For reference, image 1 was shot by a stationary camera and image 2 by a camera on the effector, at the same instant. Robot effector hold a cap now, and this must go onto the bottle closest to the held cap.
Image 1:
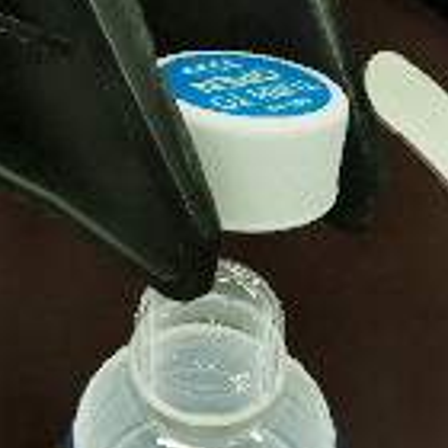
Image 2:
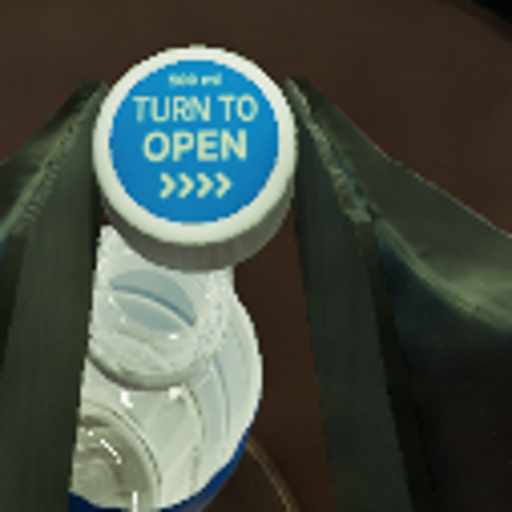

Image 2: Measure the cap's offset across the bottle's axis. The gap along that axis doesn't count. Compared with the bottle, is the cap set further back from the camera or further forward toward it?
Further back

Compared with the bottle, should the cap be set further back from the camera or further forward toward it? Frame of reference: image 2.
Further forward

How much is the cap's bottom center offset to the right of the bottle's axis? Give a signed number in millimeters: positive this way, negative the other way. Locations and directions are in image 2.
-1.1

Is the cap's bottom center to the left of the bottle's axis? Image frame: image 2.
yes

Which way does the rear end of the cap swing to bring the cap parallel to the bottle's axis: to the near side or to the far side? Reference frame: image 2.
far side

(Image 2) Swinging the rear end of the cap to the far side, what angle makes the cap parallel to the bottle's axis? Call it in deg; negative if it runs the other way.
15
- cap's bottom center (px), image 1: (231, 178)
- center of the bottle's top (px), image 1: (210, 309)
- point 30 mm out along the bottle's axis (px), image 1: (220, 187)
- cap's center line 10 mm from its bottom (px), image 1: (239, 115)
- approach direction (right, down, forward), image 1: [-0.18, 0.71, 0.68]
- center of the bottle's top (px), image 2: (166, 268)
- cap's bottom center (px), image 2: (197, 170)
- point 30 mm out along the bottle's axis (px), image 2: (197, 188)
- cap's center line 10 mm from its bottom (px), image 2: (195, 149)
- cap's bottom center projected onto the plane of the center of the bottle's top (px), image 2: (163, 260)
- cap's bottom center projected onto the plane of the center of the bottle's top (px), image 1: (218, 312)

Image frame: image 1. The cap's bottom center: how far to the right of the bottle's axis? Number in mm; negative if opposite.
1.5

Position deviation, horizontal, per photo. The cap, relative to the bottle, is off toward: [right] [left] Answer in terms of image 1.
Right
